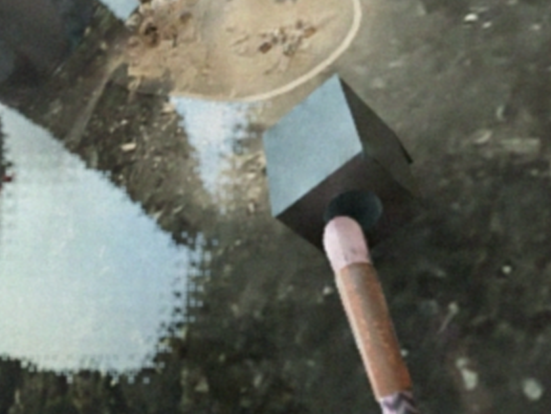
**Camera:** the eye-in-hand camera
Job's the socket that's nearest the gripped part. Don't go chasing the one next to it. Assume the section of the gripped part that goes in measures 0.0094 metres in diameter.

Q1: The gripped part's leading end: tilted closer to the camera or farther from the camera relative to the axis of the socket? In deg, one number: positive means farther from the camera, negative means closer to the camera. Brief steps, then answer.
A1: If it were straight, the gripped part would be seen about 43° from end-on
It's seen about 53° from end-on
Its rear end leans 53 - 43 = 10° farther from the camera, so its leading end points closer to the camera
Answer: -10

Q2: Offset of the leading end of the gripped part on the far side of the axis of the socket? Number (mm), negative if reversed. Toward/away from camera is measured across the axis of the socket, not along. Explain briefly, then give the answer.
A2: Leading end at (338, 219), socket at (353, 213)
Gap along the axis ≈ 3.6 mm
Pushed straight in, it lands at (335, 210)
Its miss has a component of 7.6 px closer to the camera
Scale that way ≈ 2.99 px/mm
Offset = 7.6 / 2.99 = 2.5 mm
Answer: -2.5

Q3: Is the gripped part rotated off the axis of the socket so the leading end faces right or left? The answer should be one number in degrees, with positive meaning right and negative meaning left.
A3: -2
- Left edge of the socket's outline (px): (324, 220)
